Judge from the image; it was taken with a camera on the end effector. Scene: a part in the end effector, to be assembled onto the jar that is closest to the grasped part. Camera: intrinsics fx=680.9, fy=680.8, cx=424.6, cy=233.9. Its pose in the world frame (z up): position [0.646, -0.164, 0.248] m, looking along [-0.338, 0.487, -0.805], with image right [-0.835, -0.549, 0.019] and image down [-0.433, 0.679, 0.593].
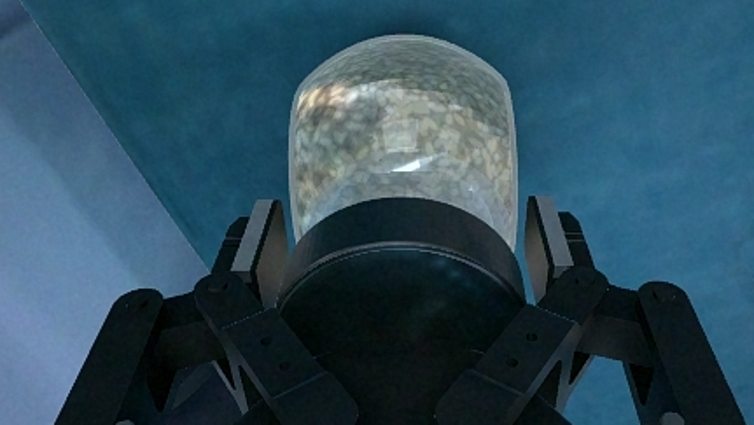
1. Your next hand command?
Shift the part 2.6 mm farther from the camera. Then guide it straight on.
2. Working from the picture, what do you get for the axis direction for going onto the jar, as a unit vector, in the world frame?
[0.00, 0.00, -1.00]
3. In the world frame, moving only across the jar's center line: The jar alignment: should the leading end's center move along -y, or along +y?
+y
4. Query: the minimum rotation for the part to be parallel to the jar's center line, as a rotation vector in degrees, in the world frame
[0, -1, 0]
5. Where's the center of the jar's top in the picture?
(406, 283)
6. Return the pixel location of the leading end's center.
(403, 296)
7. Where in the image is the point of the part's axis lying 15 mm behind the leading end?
(402, 334)
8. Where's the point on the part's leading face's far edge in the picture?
(402, 378)
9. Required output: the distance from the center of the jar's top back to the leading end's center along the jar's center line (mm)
8.4 mm
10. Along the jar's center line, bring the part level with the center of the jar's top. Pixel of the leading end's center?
(403, 276)
